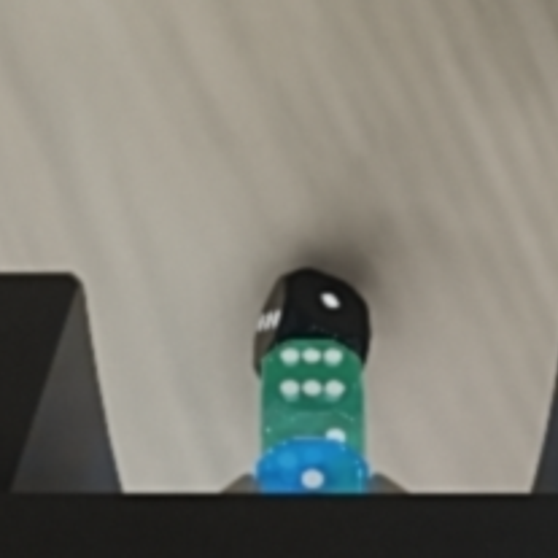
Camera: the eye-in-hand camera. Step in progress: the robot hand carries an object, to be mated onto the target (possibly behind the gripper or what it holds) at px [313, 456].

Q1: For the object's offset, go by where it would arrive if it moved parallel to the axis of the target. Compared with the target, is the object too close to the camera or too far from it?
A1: Too close
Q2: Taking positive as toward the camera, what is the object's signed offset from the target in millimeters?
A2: +1.8 mm
